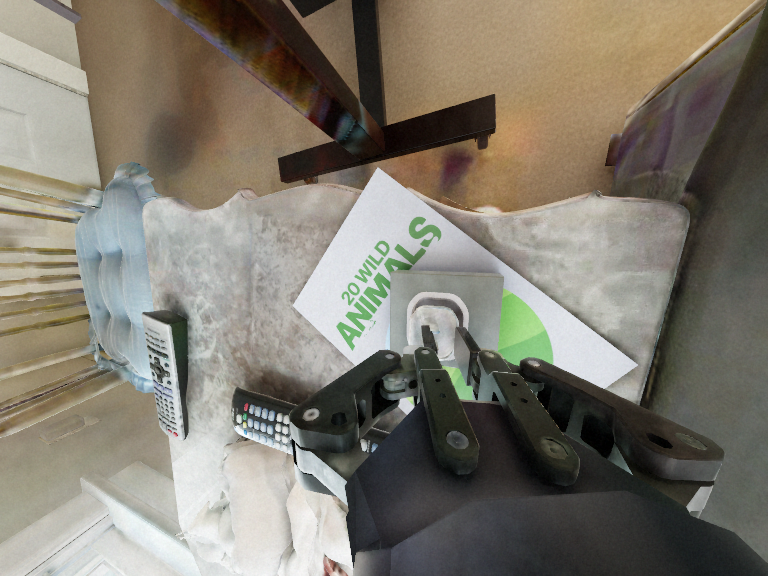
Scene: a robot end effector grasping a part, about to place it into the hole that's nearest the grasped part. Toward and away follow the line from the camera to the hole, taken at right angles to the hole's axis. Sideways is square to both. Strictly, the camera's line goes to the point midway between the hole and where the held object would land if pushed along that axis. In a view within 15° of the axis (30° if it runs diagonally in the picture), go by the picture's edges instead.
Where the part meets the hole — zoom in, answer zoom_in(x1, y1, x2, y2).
zoom_in(400, 260, 520, 380)
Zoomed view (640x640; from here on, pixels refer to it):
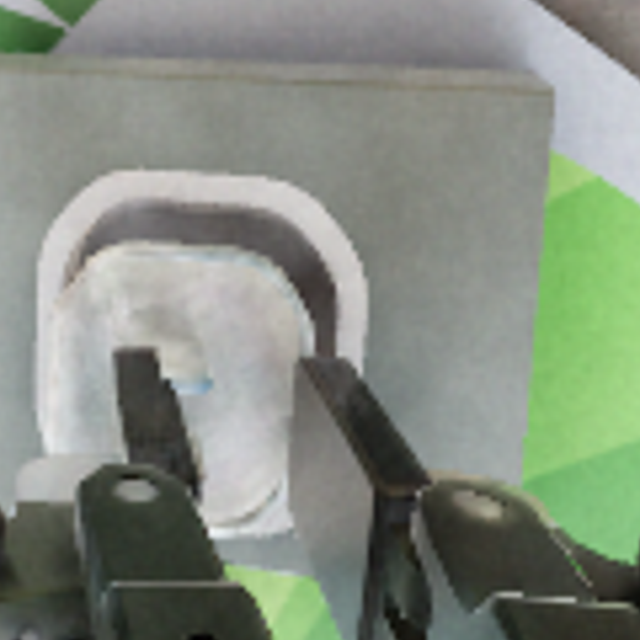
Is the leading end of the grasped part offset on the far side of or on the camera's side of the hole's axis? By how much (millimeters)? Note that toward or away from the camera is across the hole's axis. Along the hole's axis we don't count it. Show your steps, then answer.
Leading end at (174, 385), hole at (192, 353)
Gap along the axis ≈ 4.5 mm
Pushed straight in, it lands at (179, 375)
Its miss has a component of 24.8 px away from the camera
Scale that way ≈ 6.92 px/mm
Offset = 24.8 / 6.92 = 3.6 mm
Final answer: Far side, 3.6 mm
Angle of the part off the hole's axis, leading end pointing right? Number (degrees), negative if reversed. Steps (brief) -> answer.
Leading end at (174, 385)
10 mm back along its center line: (181, 415)
If it were straight, that would be at (163, 411)
The difference has a component of 17.9 px right
At about 8.24 px/mm, that's 17.9 / 8.24 = 2.2 mm
Its back end leans asin(2.2 / 10) = 13° that way, so its leading end points left
Final answer: -13
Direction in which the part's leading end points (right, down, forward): [0.12, -0.19, 0.98]
